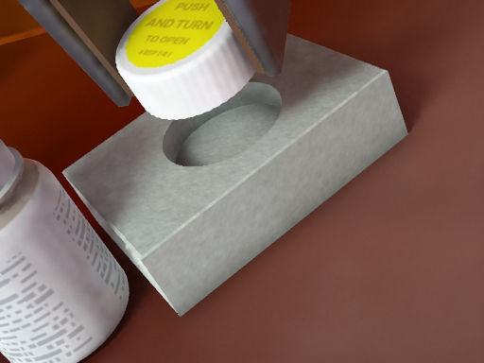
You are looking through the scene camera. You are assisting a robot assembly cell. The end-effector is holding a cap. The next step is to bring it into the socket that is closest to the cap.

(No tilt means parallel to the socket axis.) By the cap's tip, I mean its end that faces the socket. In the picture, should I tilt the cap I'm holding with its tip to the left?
Yes
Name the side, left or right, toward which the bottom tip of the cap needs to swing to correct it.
left
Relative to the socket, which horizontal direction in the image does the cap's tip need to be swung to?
Left
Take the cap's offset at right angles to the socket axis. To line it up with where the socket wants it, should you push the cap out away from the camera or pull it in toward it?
Push out
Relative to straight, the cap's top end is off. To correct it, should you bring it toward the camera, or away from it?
away
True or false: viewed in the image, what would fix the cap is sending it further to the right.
False
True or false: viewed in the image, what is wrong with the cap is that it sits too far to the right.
True
